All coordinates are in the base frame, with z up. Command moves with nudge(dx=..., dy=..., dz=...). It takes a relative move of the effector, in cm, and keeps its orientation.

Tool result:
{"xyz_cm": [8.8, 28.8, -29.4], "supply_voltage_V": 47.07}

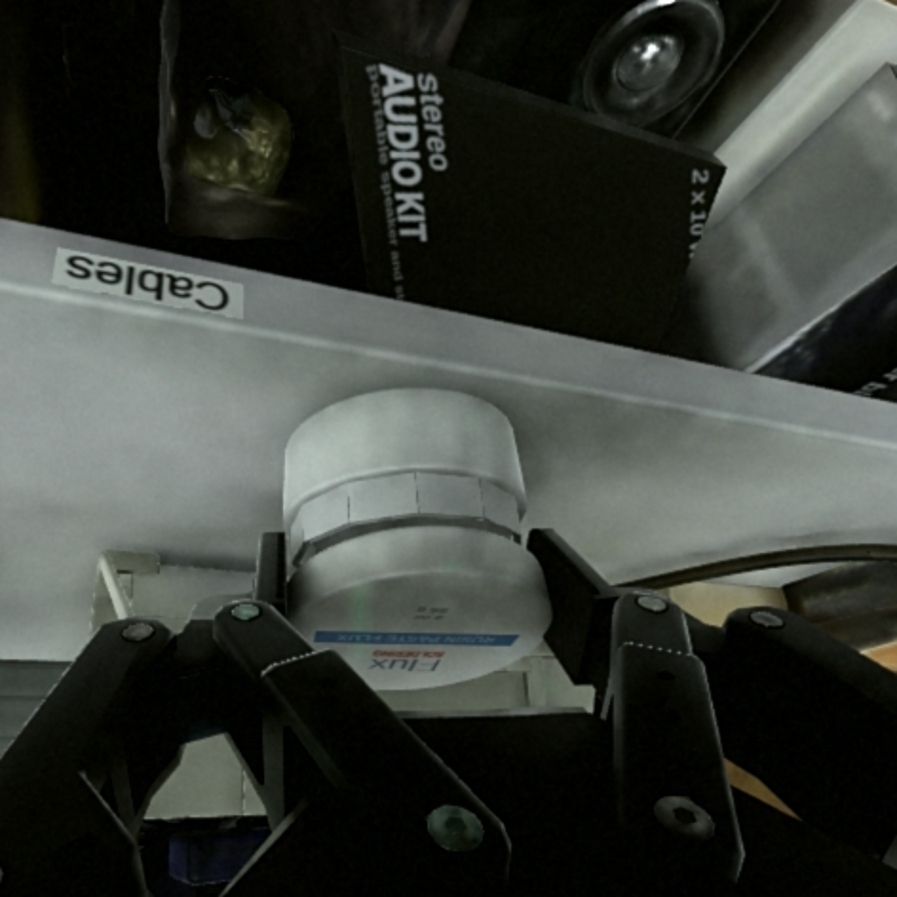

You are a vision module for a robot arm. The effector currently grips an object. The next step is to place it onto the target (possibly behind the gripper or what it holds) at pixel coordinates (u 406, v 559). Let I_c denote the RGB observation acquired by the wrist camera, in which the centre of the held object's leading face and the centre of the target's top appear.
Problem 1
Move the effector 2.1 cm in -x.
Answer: nudge(dx=-2.1, dy=0.0, dz=0.0)
